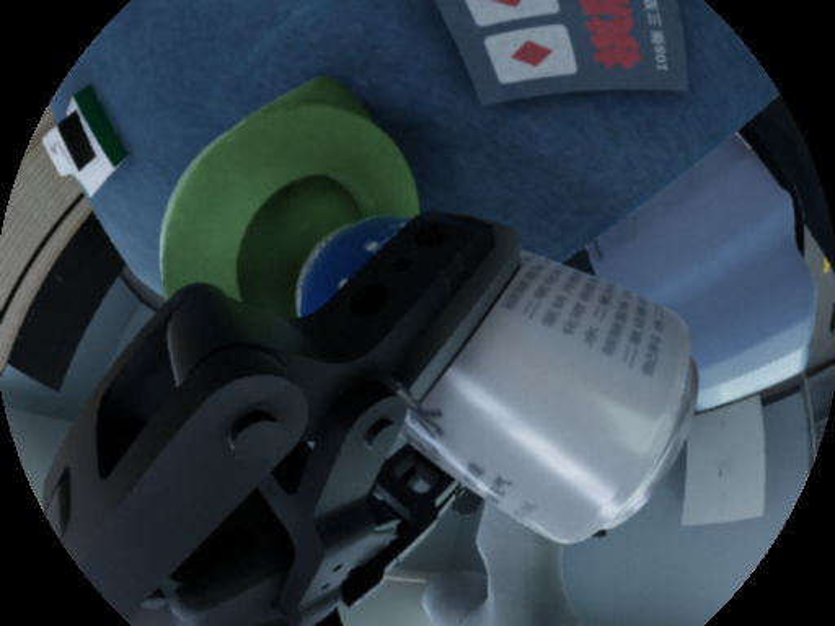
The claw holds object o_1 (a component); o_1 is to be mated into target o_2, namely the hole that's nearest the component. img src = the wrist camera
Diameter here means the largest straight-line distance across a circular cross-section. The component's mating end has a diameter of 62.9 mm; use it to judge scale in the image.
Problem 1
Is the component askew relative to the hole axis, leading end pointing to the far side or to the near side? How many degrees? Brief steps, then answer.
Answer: Leading end at [353, 286]
50 mm back along its center line: [452, 340]
If it were straight, that would be at [453, 342]
The difference has a component of 1.9 px to the near side
At about 1.27 px/mm, that's 1.9 / 1.27 = 1.5 mm
Its tail end leans asin(1.5 / 50) = 2° that way, so its leading end points to the far side
Answer: Far side, 2°
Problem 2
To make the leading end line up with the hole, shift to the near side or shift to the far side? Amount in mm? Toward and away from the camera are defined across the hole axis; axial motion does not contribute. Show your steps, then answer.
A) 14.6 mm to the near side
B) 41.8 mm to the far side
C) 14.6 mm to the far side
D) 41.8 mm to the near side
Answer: Leading end at [353, 286], hole at [320, 262]
Gap along the axis ≈ 8.5 mm
Pushed straight in, it lands at [341, 280]
Its miss has a component of 27.2 px to the far side
Scale that way ≈ 1.86 px/mm
Offset = 27.2 / 1.86 = 14.6 mm
Answer: A
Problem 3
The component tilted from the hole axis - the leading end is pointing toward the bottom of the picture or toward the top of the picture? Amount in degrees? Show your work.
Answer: Leading end at [353, 286]
50 mm back along its center line: [452, 340]
If it were straight, that would be at [453, 342]
The difference has a component of 1.5 px toward the top of the picture
At about 3.22 px/mm, that's 1.5 / 3.22 = 0.5 mm
Its tail end leans asin(0.5 / 50) = 1° that way, so its leading end points toward the bottom of the picture
Answer: Down, 1°
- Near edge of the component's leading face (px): [305, 260]
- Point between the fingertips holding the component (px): [493, 324]
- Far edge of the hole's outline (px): [370, 290]
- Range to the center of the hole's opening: 11.8 cm
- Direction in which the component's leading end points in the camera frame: [-0.74, -0.38, 0.56]
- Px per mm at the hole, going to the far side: 2.0
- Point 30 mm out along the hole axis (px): [368, 288]
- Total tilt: 2°
